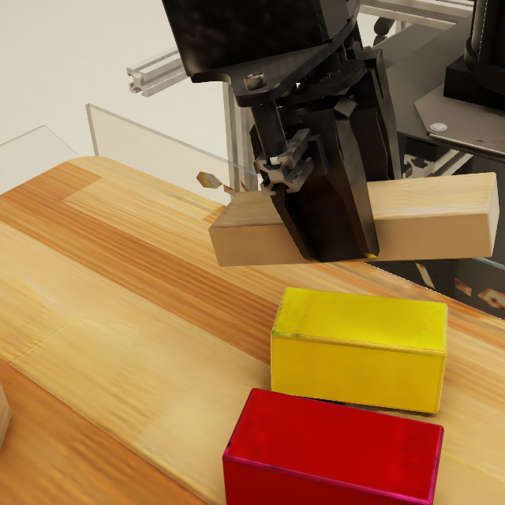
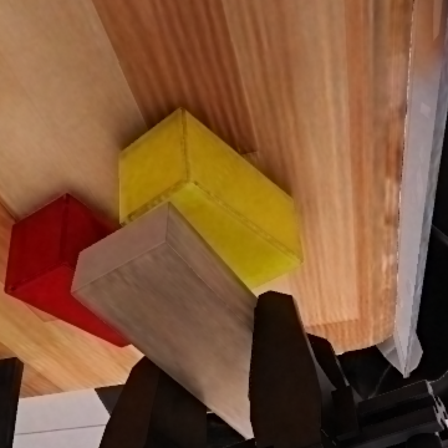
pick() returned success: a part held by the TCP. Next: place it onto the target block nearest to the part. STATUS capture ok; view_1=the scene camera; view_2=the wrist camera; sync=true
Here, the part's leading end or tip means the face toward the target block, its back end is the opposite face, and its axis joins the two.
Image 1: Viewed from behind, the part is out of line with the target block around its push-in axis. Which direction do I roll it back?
Counterclockwise
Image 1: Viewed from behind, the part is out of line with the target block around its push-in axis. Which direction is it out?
Clockwise
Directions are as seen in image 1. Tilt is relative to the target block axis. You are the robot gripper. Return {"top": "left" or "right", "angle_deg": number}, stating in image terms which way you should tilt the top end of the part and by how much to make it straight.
{"top": "right", "angle_deg": 12}
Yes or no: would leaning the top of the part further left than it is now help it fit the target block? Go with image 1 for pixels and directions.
no
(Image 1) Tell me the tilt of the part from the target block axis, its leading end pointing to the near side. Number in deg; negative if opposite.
7
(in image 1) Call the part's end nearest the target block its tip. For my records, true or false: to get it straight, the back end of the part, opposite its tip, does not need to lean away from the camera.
True
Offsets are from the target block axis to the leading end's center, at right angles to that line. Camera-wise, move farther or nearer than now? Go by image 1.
Nearer
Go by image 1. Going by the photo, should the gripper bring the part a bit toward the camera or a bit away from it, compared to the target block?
A bit toward the camera, 2.7 mm.
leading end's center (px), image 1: (355, 241)
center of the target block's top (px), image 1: (360, 317)
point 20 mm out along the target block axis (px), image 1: (363, 271)
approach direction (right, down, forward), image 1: [0.05, 0.81, 0.58]
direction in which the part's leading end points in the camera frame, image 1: [0.23, 0.87, 0.44]
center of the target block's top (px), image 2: (218, 247)
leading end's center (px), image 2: (224, 327)
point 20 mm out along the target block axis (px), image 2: (222, 302)
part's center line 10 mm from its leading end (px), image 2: (225, 355)
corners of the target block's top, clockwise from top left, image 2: (116, 226), (187, 180), (307, 266), (240, 297)
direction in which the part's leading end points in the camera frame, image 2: [0.02, -0.72, 0.69]
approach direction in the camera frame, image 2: [-0.04, -0.86, 0.50]
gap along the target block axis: 30.4 mm
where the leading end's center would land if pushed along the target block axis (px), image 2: (217, 240)
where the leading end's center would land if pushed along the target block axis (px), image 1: (352, 311)
